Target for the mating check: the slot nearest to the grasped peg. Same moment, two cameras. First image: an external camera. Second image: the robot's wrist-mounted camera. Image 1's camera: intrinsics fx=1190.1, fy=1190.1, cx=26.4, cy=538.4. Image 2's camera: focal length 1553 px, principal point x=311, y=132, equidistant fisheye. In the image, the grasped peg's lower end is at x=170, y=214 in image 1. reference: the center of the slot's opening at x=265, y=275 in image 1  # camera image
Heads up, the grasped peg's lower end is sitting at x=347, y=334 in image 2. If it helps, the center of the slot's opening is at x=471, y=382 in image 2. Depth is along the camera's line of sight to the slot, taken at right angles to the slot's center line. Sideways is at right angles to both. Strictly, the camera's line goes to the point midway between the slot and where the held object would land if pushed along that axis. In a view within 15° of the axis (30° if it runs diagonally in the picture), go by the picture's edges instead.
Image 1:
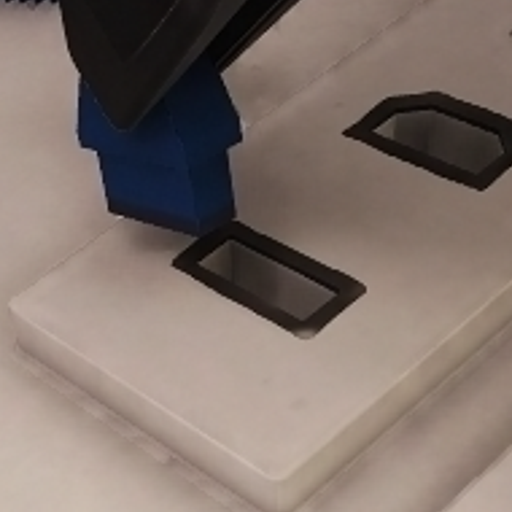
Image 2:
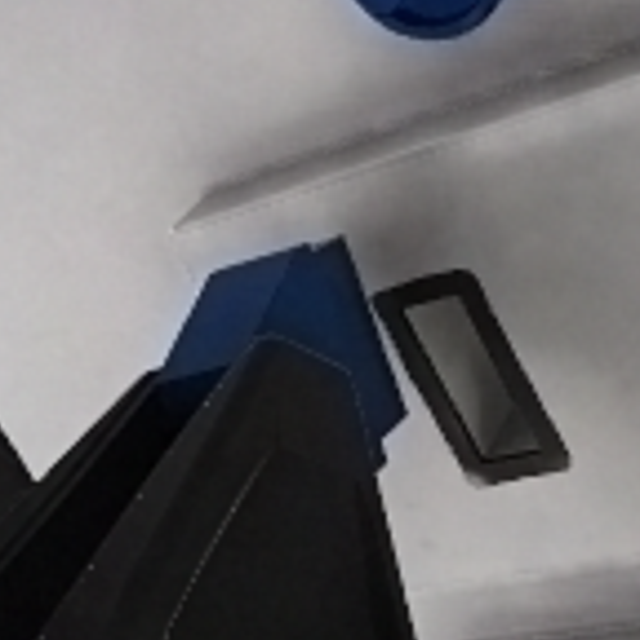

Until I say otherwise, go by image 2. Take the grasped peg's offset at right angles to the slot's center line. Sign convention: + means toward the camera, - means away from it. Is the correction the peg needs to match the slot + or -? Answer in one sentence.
The correction is -.
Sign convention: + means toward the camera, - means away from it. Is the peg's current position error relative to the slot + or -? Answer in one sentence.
The error is +.
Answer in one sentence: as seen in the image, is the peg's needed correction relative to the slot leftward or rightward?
Its needed correction is rightward.
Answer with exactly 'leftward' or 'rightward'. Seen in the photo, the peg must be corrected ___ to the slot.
rightward
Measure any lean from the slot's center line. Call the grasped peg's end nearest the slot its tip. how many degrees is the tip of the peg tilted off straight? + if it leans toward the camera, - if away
-14°
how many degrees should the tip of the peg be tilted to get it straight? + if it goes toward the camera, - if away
+14°
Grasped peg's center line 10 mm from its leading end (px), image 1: x=157, y=140
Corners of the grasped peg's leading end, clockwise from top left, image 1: x=108, y=212, x=144, y=193, x=237, y=217, x=199, y=238
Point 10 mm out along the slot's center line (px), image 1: x=263, y=213
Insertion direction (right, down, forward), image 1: [0.18, 0.61, 0.78]
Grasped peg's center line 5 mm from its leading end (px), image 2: x=325, y=350
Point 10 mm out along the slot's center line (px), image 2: x=434, y=441
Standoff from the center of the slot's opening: 7 mm
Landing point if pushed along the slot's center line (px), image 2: x=377, y=293
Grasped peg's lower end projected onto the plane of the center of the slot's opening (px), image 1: x=175, y=259
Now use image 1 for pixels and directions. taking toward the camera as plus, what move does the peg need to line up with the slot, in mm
+5 mm
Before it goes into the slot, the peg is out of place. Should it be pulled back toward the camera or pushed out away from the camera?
Pulled back
